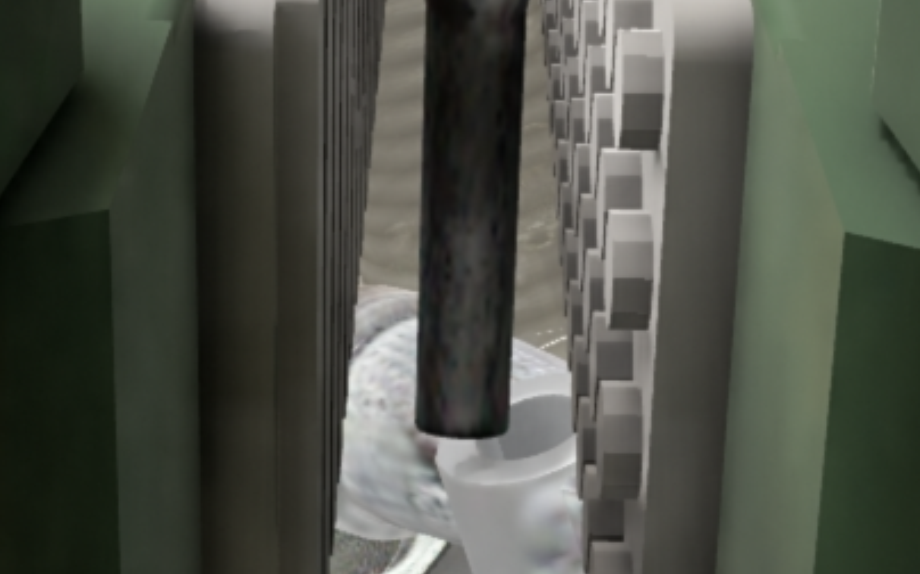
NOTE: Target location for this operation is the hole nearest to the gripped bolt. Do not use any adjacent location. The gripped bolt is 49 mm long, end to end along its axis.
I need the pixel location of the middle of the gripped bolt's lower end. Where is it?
[461, 431]

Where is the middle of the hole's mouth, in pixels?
[528, 424]

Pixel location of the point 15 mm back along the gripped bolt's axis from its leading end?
[469, 193]

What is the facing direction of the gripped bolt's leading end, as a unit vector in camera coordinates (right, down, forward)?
[-0.03, 0.94, 0.35]

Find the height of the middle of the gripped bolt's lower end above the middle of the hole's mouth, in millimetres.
2.3

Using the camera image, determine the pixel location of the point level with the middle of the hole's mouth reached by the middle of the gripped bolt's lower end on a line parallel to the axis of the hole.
[472, 464]

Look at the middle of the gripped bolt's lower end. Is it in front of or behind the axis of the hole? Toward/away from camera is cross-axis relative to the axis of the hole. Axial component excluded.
in front
